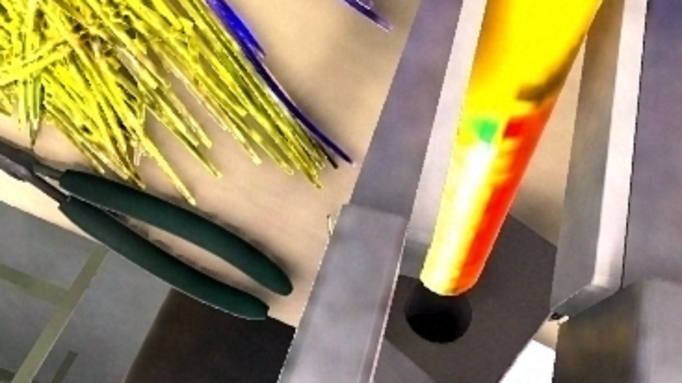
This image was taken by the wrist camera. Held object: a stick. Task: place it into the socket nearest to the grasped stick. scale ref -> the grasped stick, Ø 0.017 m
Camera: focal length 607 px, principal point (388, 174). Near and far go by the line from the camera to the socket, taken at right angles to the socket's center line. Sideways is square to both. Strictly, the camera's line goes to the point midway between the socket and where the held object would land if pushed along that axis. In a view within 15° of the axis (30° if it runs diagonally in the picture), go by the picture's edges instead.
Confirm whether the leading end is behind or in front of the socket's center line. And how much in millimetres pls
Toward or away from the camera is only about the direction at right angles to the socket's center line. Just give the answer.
6 mm behind
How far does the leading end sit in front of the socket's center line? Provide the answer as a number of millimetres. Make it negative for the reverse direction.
-6
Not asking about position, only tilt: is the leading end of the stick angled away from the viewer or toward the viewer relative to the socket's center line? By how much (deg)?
1° away
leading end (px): (445, 269)
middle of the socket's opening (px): (438, 310)
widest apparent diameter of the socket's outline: 70 px
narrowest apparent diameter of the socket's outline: 61 px
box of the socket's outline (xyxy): [404, 280, 471, 342]
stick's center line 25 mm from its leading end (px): (464, 215)
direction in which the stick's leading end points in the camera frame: [-0.10, 0.61, 0.78]
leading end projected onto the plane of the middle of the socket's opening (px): (438, 290)
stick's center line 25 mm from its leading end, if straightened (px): (464, 214)
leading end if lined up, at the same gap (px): (445, 289)
